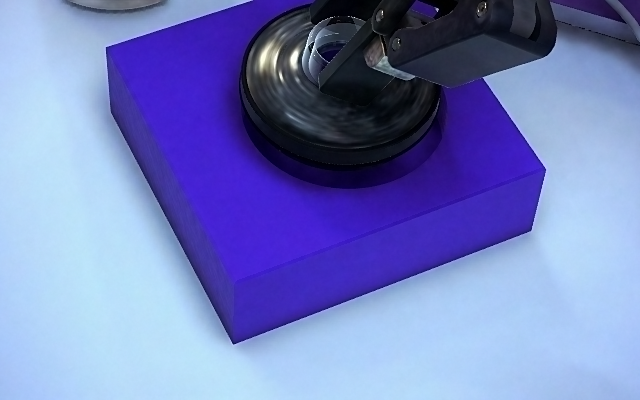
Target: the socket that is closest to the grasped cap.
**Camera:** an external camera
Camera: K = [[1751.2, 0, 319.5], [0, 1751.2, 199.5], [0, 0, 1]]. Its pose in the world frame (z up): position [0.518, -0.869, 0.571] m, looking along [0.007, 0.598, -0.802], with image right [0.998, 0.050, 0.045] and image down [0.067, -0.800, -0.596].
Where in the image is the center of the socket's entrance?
[344, 106]

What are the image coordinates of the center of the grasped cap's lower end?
[338, 100]

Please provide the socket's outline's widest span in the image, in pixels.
207 px

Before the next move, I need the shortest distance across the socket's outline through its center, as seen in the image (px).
158 px

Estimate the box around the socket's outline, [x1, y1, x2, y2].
[241, 29, 447, 188]

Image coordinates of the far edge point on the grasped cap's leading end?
[344, 34]

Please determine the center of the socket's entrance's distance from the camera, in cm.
69.5 cm

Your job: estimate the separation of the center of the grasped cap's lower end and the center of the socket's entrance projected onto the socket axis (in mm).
13.2 mm

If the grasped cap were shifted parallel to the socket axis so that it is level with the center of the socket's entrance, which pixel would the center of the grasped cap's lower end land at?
[336, 121]

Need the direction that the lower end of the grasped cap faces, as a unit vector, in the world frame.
[-0.02, -0.01, -1.00]

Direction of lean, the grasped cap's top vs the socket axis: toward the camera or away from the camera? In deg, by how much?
0°

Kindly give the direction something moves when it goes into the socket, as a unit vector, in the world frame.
[0.00, 0.00, -1.00]

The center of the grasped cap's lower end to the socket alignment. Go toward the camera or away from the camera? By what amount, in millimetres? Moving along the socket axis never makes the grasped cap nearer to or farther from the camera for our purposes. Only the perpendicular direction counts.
away, 8.4 mm

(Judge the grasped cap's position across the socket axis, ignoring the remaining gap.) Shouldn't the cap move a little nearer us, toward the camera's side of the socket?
No

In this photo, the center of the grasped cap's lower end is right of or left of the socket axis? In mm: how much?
left, 2.5 mm

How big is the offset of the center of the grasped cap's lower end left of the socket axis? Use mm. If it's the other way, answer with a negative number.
2.5
